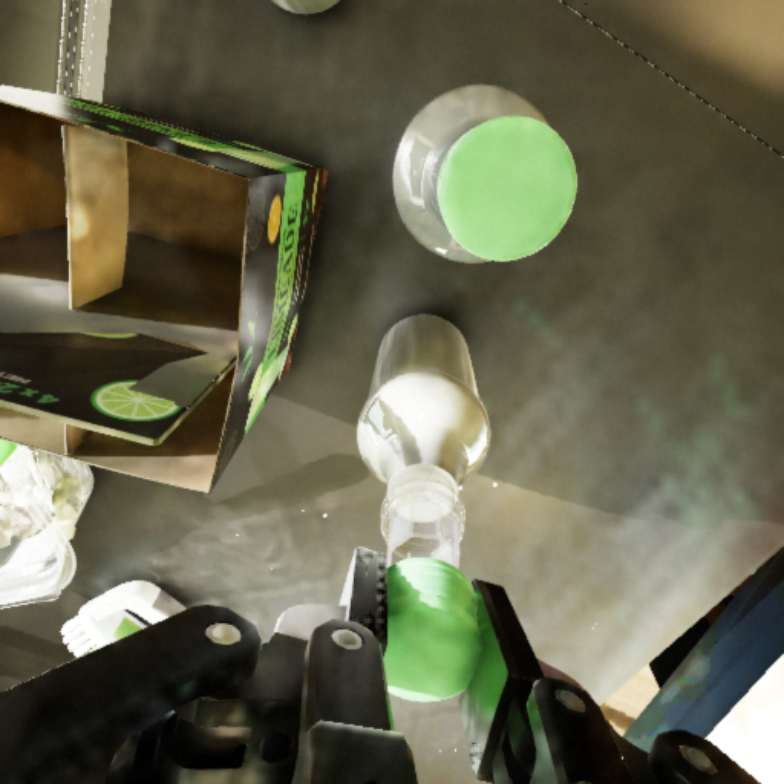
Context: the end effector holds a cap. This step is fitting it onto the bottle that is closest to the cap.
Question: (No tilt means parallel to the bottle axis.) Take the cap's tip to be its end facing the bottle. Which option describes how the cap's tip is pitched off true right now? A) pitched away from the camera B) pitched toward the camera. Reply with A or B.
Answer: A

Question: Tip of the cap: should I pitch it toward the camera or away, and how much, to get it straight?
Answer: Toward, 5°

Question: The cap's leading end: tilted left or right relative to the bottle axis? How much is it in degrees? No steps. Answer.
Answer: 0 degrees

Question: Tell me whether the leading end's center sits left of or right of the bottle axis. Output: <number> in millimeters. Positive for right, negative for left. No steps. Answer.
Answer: 0.2

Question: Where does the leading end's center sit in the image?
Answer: (422, 600)

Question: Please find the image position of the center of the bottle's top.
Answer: (422, 562)

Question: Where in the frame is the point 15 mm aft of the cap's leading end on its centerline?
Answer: (423, 649)

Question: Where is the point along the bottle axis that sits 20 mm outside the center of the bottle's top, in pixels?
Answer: (422, 625)

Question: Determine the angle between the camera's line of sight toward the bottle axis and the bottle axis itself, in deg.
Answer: 42 degrees

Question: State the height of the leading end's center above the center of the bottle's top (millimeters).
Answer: 12.6 mm

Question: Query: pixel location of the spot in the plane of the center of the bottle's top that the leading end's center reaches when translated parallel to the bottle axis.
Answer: (423, 563)

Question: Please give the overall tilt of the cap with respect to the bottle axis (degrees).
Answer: 5 degrees
